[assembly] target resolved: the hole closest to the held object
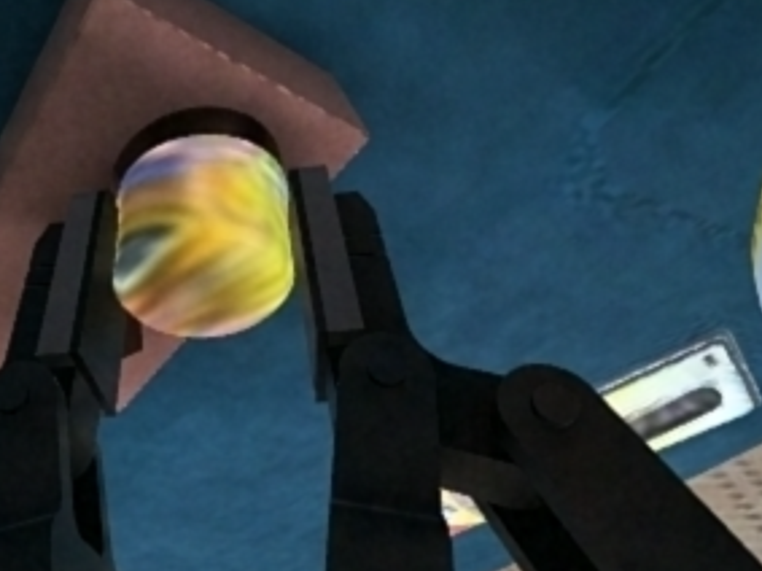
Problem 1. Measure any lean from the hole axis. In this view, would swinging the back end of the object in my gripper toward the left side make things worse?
Yes

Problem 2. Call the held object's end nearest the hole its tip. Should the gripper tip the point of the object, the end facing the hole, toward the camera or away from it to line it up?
Away from it
